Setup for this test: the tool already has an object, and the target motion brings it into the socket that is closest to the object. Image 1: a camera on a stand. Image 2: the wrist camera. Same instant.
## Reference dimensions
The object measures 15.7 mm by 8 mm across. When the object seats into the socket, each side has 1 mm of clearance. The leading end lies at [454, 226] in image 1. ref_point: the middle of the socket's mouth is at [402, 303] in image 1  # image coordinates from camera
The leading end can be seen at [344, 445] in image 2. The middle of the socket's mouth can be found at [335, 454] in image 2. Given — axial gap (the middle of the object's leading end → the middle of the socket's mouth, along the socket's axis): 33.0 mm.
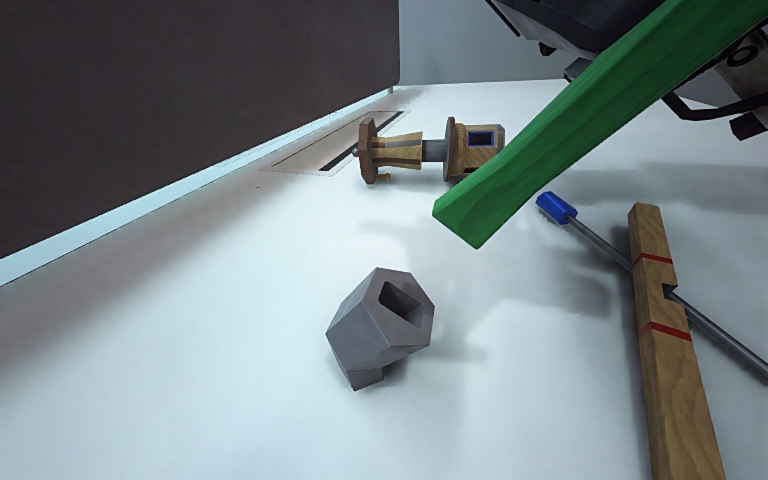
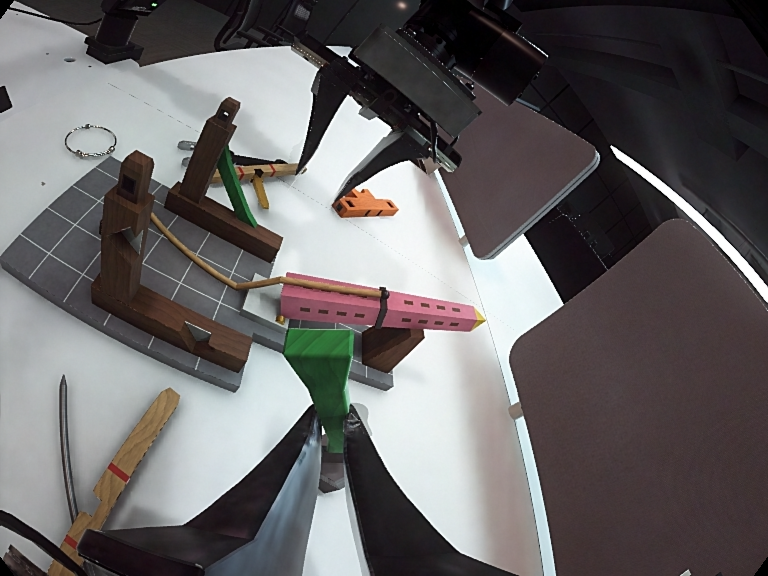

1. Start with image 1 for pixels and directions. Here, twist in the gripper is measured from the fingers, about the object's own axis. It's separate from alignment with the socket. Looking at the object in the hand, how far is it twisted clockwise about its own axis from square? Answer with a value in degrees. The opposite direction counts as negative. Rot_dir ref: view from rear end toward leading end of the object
1
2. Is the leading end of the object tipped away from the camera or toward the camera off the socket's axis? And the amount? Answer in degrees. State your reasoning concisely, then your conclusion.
If it were straight, the object would be seen about 65° from end-on
It's seen about 66° from end-on
Its rear end leans 66 - 65 = 1° away from the camera, so its leading end points toward the camera
Answer: Toward, 1 degree
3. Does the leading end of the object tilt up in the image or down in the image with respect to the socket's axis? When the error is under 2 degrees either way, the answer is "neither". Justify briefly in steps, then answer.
Leading end at [454, 226]
30 mm back along its center line: [570, 125]
If it were straight, that would be at [570, 125]
The difference has a component of 0.1 px up in the image
At about 5.58 px/mm, that's 0.1 / 5.58 = 0.0 mm
Its rear end leans asin(0.0 / 30) = 0° that way
Answer: neither
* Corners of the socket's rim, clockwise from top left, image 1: [385, 279], [424, 305], [420, 329], [377, 301]
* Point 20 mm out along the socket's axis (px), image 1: [441, 276]
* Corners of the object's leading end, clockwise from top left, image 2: [327, 436], [362, 437], [362, 453], [326, 452]
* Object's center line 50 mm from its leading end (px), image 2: [333, 403]
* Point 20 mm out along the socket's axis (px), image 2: [331, 444]
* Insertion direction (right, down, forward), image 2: [-0.04, 0.69, 0.72]
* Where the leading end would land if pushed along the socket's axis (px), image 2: [348, 461]
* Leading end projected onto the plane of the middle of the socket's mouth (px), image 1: [387, 284]
